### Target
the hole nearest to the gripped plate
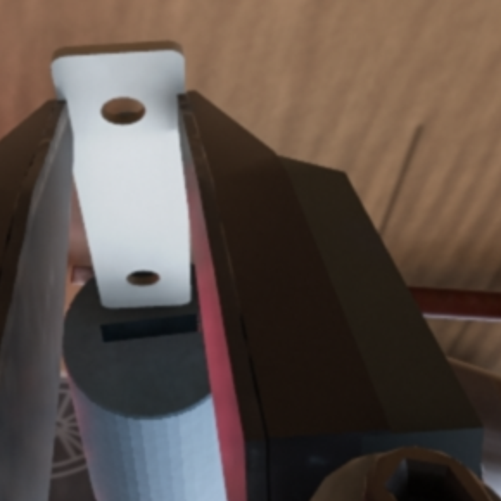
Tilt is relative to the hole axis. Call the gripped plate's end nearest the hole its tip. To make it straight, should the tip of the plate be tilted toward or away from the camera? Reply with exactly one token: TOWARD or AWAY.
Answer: TOWARD
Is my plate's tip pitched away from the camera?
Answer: Yes.
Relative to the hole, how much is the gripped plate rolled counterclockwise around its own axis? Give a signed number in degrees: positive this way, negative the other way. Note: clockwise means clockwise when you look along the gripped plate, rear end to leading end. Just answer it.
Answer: -4
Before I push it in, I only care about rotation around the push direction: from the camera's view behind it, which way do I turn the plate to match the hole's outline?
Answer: Counterclockwise
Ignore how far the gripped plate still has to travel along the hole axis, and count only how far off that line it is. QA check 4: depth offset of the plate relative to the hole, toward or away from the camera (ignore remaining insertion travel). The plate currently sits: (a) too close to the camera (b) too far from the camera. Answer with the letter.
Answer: b
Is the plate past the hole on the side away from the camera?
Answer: Yes
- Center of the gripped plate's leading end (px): (146, 302)
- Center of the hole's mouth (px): (149, 328)
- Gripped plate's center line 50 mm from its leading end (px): (126, 138)
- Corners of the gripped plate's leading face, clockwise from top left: (103, 299), (189, 295), (190, 304), (102, 308)
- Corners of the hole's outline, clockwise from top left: (100, 324), (197, 313), (200, 331), (101, 342)
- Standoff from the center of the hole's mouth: 4 mm
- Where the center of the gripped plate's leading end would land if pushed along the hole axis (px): (147, 315)
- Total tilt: 11°
